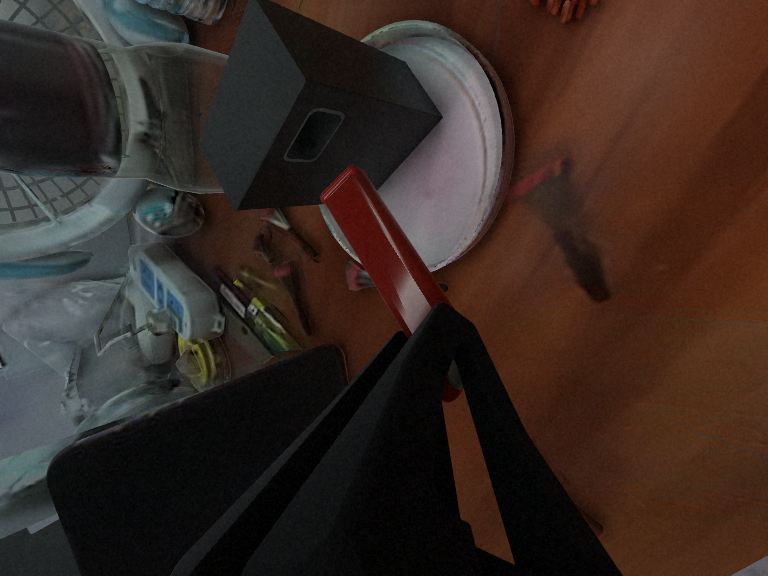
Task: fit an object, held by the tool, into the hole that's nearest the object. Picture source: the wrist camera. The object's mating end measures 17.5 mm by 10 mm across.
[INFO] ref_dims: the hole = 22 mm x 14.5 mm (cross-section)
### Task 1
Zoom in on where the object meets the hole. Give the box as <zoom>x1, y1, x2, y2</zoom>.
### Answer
<zoom>140, 60, 460, 380</zoom>
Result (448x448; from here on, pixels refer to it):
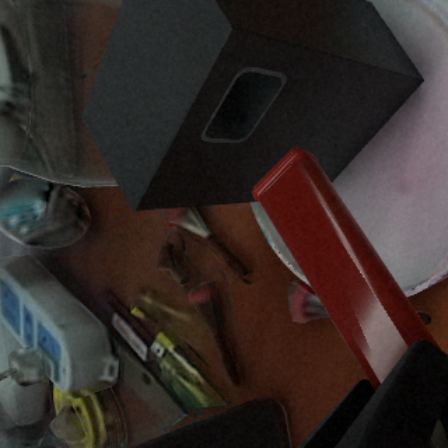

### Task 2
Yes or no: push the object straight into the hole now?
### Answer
No. Swing the object's back end 3° away from the camera, pivoting on its leading end. Roll it 16° counterclockwise, as seen from its back end. Then push it straight in.

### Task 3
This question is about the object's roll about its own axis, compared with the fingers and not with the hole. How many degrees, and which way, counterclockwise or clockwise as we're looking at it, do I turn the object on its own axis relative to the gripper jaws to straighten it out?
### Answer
15 degrees counterclockwise

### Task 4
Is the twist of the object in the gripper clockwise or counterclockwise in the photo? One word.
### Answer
clockwise
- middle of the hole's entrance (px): (243, 108)
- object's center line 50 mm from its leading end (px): (386, 336)
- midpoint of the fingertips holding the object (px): (410, 376)
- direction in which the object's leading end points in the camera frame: [-0.52, -0.83, 0.20]
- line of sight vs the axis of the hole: 56°
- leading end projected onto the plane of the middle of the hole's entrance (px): (244, 110)
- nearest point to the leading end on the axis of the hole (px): (279, 168)
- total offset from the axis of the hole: 1.1 mm
